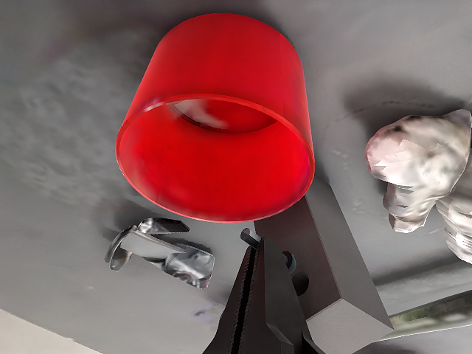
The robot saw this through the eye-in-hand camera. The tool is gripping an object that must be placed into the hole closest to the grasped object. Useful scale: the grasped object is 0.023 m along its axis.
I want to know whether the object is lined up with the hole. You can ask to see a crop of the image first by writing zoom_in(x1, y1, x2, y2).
zoom_in(210, 190, 350, 330)
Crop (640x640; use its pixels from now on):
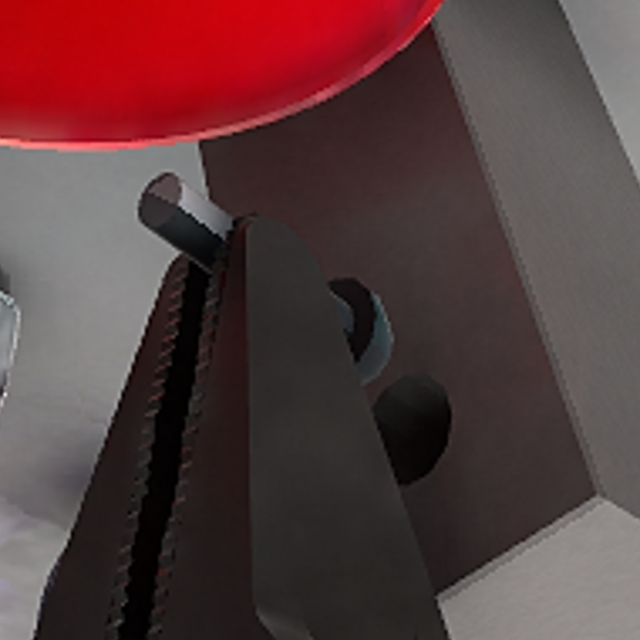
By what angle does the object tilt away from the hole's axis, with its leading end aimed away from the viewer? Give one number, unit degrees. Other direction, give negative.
0
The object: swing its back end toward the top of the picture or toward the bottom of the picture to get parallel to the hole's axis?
Down
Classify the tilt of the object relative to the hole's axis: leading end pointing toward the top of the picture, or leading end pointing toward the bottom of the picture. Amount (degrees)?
Down, 4°
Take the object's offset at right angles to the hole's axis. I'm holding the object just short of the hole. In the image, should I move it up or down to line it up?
down
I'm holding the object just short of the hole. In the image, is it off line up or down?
up
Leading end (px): (366, 352)
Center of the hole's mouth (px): (406, 429)
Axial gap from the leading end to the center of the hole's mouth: 6.8 mm
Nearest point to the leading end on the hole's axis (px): (343, 391)
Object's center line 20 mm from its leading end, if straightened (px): (162, 228)
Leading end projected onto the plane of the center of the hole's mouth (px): (429, 391)
